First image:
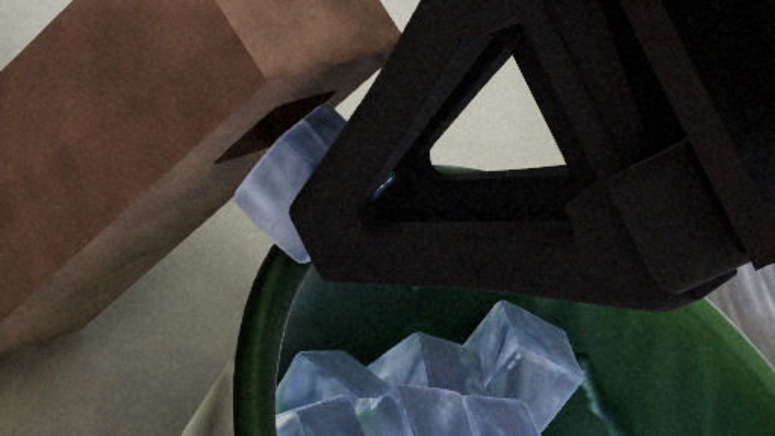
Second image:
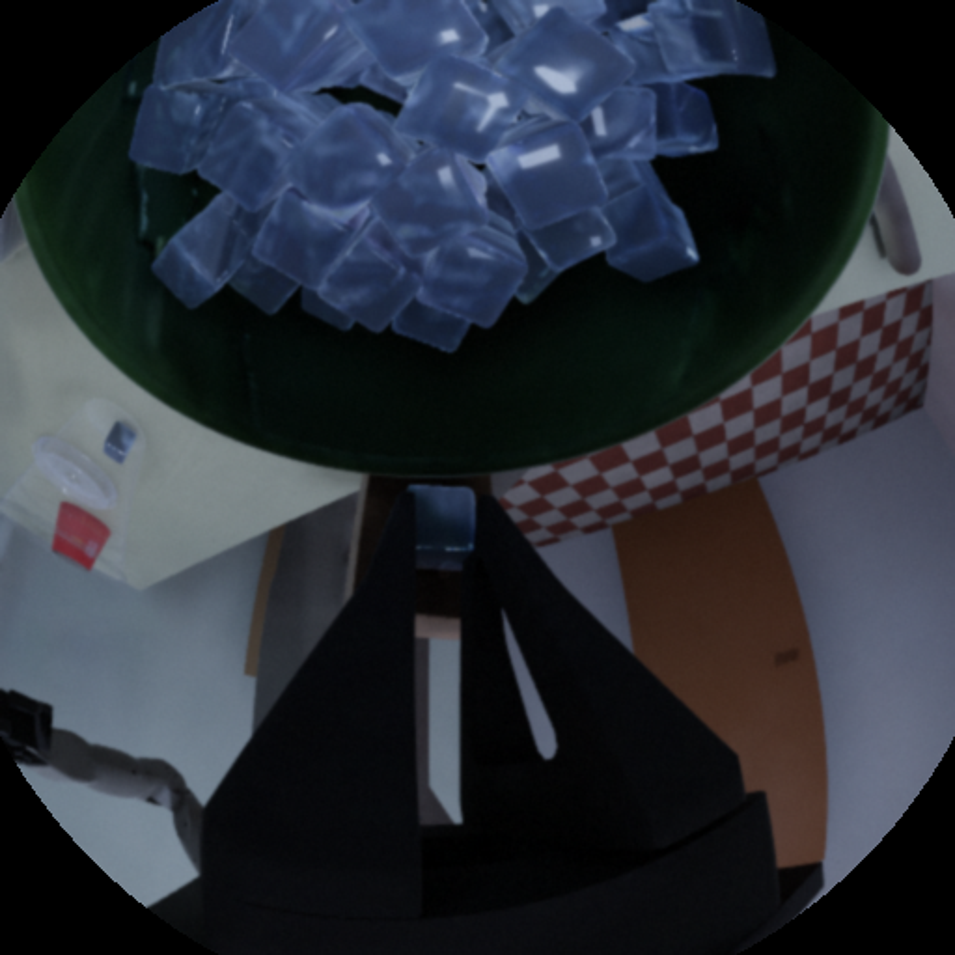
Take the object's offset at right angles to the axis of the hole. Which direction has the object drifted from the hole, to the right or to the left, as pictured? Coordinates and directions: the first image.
It has drifted to the left.

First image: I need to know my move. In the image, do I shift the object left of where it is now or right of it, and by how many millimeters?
Right of it, 1.8 mm

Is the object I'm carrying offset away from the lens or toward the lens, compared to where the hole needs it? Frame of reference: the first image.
It's offset toward the lens.

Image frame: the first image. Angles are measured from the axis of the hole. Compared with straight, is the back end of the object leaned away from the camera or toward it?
Away from the camera

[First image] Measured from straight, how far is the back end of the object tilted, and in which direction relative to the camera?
8°, away from the camera

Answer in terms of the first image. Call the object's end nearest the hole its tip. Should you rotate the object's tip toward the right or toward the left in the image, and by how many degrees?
Toward the right, 12°

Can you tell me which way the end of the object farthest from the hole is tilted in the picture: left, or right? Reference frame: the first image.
Right

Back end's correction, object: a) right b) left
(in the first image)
b
